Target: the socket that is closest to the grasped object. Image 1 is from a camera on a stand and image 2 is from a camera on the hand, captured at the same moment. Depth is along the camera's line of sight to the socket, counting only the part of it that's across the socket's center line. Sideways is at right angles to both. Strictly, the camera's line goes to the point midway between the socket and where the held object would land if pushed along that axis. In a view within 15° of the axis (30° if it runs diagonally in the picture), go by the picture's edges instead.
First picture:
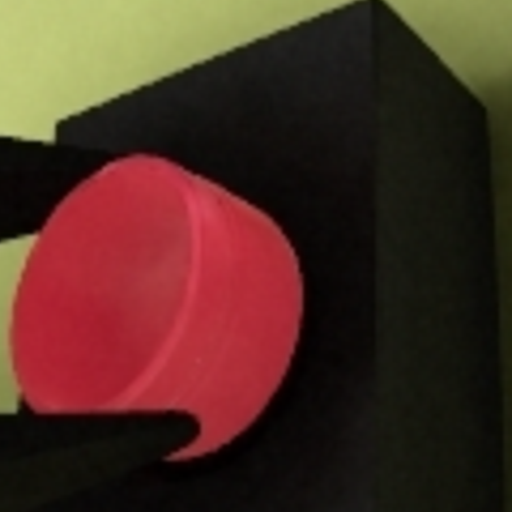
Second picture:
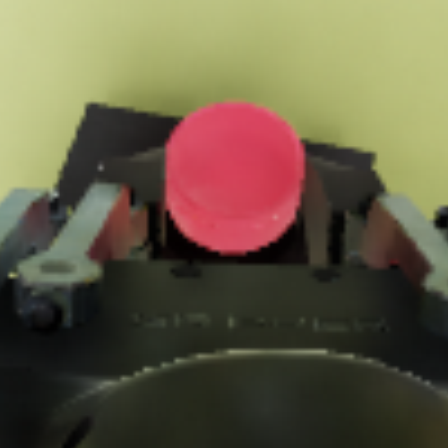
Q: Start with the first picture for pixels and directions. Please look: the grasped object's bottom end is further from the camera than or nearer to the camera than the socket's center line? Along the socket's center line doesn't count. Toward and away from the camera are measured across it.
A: nearer

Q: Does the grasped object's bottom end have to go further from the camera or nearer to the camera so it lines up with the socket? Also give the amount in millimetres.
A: 3 mm further

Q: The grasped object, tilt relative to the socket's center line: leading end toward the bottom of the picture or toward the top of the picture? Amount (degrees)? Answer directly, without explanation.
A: 4° up

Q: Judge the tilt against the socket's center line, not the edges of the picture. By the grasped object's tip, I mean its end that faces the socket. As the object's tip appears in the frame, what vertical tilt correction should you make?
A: Tip tilted down

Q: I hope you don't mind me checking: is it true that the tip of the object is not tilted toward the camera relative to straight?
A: No

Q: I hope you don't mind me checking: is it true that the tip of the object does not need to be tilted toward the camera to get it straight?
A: Yes
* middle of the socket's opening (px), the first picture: (194, 342)
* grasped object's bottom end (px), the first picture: (208, 334)
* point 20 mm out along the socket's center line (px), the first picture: (83, 281)
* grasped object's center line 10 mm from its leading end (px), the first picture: (149, 308)
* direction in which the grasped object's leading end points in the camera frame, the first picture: [0.70, 0.32, 0.64]
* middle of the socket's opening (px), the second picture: (228, 211)
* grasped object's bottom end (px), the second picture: (232, 197)
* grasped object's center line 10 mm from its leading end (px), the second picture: (233, 176)
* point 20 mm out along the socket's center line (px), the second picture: (230, 161)
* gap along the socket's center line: 1 mm
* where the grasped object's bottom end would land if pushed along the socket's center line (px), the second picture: (232, 200)
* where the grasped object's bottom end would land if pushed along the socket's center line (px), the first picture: (215, 338)

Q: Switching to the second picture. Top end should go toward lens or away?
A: away

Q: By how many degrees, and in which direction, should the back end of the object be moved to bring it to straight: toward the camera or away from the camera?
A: 5°, away from the camera
